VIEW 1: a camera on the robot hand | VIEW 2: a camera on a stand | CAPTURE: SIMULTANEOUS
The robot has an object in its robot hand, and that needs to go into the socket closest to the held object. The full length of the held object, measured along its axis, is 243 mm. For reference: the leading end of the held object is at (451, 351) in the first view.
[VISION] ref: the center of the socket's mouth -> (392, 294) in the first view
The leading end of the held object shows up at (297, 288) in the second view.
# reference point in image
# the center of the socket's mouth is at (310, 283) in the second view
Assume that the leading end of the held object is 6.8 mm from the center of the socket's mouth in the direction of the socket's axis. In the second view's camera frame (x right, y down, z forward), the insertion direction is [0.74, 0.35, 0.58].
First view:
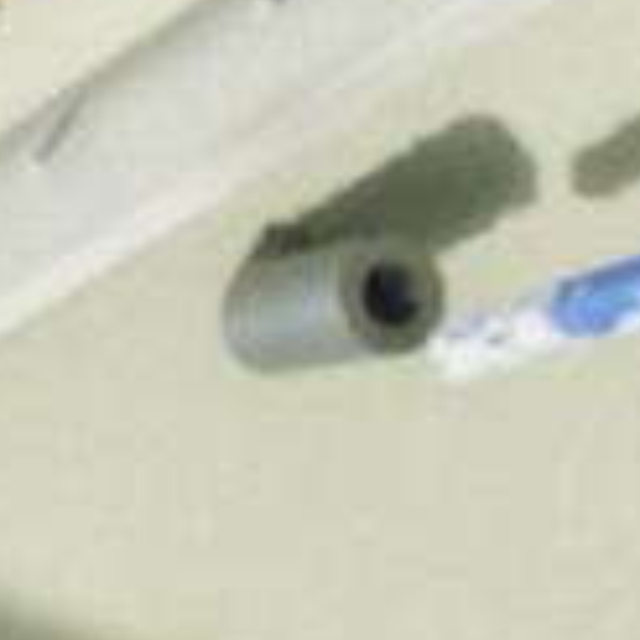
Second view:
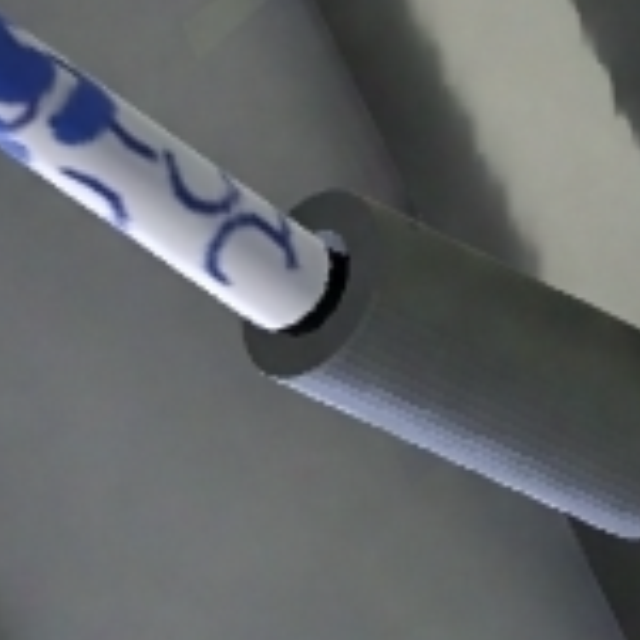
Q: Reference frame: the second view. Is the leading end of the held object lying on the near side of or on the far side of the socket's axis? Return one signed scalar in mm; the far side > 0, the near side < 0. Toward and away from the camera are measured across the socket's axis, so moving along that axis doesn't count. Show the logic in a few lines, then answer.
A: The second view: leading end at (297, 288), socket at (310, 283)
The first view: leading end at (451, 351), socket at (392, 294)
Let g be the gap along the axis, d the offset away from the second view's camera, and s the offset downward in the second view
s ≈ 0.7 mm
In the second view it looks 0.6 mm out along the axis: 0.79 g + 0.61 d = 0.6
In the first view it looks 7.6 mm across the axis (down is positive): -0.92 d + 0.38 s = 7.6
Solving: g = 6.9 mm, d = -8.0 mm
=> -8.0

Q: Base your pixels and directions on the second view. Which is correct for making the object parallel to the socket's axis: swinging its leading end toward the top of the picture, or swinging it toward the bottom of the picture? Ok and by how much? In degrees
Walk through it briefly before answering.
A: Leading end at (297, 288)
20 mm back along its center line: (95, 147)
If it were straight, that would be at (79, 187)
The difference has a component of 43.2 px toward the top of the picture
At about 15.14 px/mm, that's 43.2 / 15.14 = 2.9 mm
Its tail end leans asin(2.9 / 20) = 8° that way, so its leading end points toward the bottom of the picture
=> Up, 8°

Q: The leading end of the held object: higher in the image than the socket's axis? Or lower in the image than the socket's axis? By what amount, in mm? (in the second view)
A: Lower, 0.7 mm
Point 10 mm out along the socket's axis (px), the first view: (432, 286)
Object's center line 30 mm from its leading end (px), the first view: (610, 301)
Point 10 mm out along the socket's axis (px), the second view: (204, 234)
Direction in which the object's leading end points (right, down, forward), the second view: [0.68, 0.48, 0.55]
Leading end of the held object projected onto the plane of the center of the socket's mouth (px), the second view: (369, 322)
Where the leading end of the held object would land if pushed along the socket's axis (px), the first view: (423, 355)
